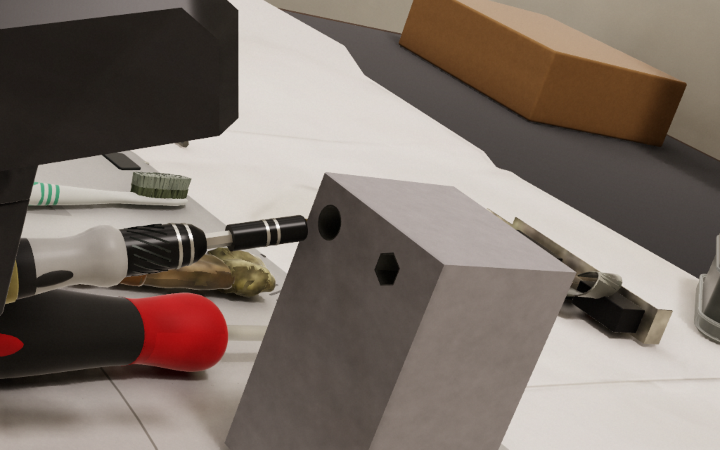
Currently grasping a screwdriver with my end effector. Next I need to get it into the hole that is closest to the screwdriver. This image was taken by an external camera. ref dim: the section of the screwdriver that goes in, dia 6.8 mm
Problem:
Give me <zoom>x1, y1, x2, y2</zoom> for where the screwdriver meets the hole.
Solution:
<zoom>150, 100, 370, 320</zoom>
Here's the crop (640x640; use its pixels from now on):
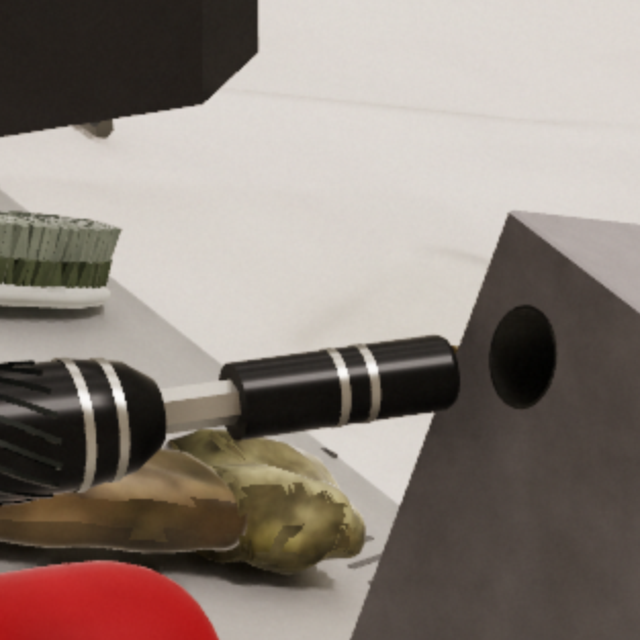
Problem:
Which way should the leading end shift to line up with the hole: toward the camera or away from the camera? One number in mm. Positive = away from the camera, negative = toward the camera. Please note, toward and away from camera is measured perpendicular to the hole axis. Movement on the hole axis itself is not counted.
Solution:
-0.9
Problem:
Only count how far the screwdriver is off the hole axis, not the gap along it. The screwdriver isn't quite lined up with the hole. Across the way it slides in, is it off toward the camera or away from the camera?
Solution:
away
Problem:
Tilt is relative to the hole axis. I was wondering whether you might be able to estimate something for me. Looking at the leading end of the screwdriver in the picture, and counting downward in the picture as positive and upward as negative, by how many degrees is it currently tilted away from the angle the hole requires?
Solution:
-12°
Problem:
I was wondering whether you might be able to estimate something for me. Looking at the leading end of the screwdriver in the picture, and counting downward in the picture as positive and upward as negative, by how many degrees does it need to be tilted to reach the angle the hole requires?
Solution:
+12°
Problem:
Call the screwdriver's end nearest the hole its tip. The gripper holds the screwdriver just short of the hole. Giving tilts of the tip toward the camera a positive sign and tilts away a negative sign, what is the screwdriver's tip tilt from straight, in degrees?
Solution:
+16°
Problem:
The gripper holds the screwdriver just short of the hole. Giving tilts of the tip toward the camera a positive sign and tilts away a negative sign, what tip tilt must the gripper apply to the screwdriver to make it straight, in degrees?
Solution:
-16°
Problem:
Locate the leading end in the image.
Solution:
(445, 371)
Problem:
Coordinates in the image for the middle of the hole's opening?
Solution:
(522, 357)
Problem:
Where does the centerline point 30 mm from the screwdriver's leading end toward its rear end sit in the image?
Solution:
(113, 418)
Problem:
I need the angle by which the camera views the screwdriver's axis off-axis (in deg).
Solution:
67 degrees
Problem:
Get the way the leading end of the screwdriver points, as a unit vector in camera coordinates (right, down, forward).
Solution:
[0.89, -0.13, 0.43]
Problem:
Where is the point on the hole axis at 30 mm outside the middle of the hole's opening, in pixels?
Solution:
(244, 334)
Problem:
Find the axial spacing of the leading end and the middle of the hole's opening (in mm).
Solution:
7.7 mm
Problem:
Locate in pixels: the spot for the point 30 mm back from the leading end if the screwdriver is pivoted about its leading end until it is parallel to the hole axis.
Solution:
(158, 349)
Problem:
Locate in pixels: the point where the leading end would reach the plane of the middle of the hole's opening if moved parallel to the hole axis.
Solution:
(514, 376)
